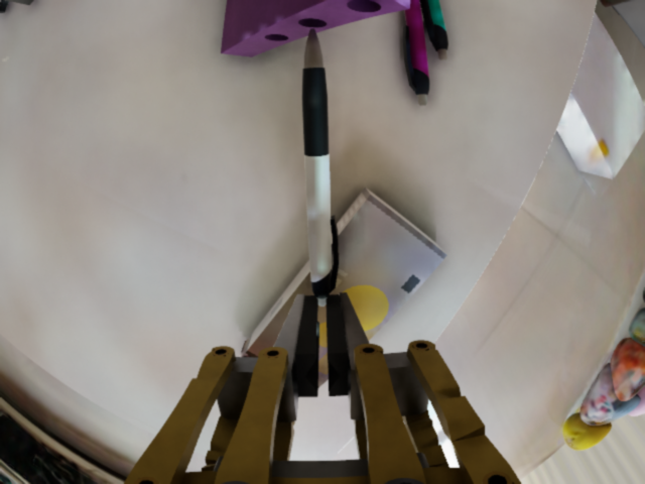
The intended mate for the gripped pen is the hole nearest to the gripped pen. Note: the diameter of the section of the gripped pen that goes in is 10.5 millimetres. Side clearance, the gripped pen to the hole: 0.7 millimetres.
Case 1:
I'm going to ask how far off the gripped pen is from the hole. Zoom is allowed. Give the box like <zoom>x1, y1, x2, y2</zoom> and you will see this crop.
<zoom>240, 0, 380, 140</zoom>
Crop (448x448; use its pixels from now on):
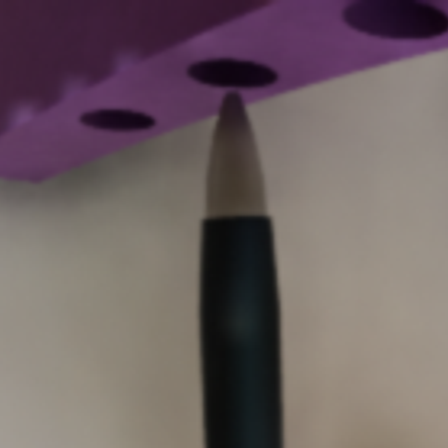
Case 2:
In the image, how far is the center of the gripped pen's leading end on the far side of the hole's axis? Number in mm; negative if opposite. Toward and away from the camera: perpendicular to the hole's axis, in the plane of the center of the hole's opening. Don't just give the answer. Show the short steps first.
Leading end at [232, 91], hole at [232, 74]
Gap along the axis ≈ 3.7 mm
Pushed straight in, it lands at [234, 66]
Its miss has a component of 7.8 px closer to the camera
Scale that way ≈ 2.46 px/mm
Offset = 7.8 / 2.46 = 3.2 mm
So: -3.2
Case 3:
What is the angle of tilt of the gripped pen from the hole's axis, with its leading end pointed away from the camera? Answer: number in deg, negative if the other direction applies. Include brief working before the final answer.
If it were straight, the gripped pen would be seen about 71° from end-on
It's seen about 79° from end-on
Its back end leans 79 - 71 = 8° farther from the camera, so its leading end points closer to the camera
So: -8
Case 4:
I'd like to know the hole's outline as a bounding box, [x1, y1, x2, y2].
[186, 59, 277, 88]
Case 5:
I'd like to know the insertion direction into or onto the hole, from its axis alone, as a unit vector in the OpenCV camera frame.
[0.08, -0.94, -0.35]
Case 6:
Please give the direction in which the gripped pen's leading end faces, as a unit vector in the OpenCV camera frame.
[-0.03, -0.88, -0.48]
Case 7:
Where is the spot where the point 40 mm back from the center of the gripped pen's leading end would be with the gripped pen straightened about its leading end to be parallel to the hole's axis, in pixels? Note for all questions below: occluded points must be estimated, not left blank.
[208, 384]
